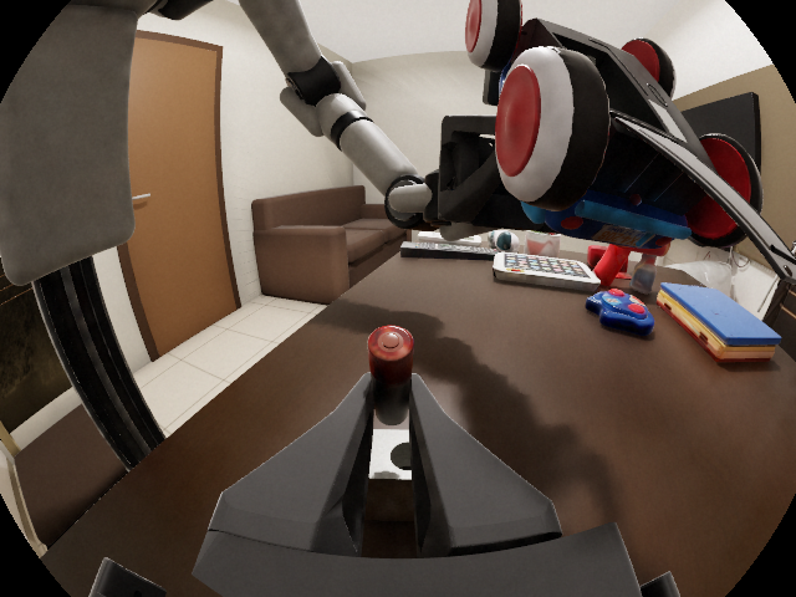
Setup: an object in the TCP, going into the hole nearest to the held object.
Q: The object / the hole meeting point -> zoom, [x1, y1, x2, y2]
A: [270, 260, 510, 500]
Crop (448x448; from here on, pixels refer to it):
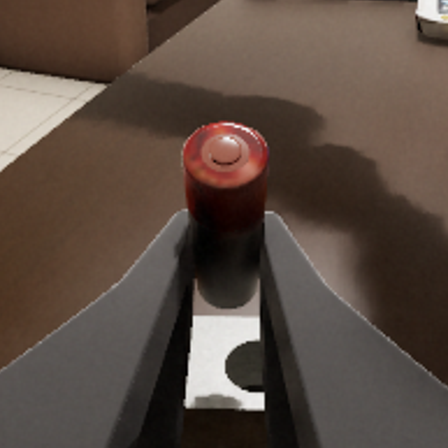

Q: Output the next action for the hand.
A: Tilt the object's upper end 21° further from the camera, pivoting on its leading end. Shift the object 7.7 mm to the right and 3.0 mm nearer to the camera. Then push it straight in.

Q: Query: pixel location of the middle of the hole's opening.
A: [259, 365]

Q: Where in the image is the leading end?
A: [227, 282]

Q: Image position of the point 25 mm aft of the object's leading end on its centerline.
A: [226, 228]

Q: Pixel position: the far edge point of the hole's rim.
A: [258, 339]

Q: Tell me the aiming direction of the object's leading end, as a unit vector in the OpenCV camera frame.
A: [-0.01, 0.72, 0.69]

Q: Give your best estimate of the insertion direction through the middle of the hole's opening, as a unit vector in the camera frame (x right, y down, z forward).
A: [0.01, 0.92, 0.39]

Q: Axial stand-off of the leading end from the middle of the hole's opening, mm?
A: 27.9 mm

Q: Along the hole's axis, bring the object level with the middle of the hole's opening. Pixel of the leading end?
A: [229, 356]
